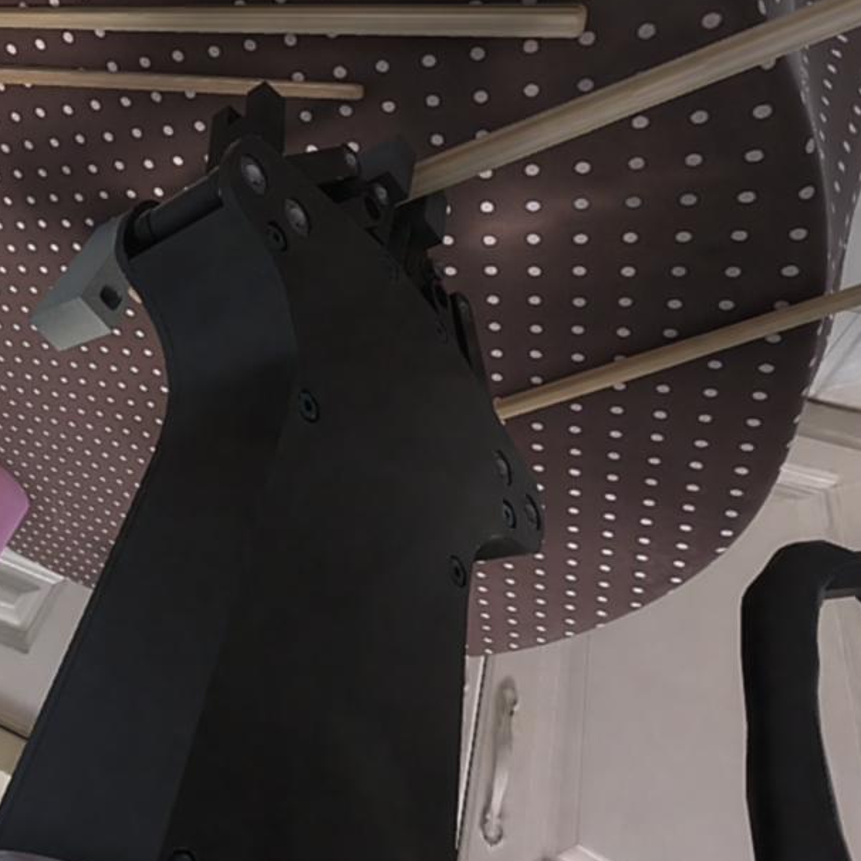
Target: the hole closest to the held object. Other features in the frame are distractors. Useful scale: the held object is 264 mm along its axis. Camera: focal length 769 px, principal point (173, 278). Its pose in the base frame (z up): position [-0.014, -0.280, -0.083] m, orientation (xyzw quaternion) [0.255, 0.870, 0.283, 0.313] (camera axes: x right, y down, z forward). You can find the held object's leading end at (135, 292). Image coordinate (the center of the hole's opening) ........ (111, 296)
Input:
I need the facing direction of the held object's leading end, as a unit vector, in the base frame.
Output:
[1.00, 0.03, -0.05]

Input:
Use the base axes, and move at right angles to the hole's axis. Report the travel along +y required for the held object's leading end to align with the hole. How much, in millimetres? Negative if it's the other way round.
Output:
-0.6

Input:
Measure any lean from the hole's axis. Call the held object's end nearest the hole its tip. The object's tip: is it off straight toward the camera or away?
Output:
Away, by 4°.

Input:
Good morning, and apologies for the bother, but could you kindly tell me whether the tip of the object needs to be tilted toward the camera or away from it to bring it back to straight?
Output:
Toward

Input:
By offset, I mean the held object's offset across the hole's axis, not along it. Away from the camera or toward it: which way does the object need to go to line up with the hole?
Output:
away

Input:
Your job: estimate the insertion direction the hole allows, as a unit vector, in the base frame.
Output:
[1.00, 0.00, 0.00]

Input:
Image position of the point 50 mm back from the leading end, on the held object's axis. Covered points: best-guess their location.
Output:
(245, 248)

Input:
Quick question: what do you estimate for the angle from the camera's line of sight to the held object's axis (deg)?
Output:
40°

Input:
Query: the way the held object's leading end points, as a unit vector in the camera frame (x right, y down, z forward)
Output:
[-0.63, 0.25, 0.73]

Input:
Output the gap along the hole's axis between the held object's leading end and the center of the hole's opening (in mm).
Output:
13.9 mm

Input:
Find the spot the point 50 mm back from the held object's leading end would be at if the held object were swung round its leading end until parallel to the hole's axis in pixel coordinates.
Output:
(252, 245)

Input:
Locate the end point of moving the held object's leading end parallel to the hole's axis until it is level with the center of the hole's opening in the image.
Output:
(108, 302)
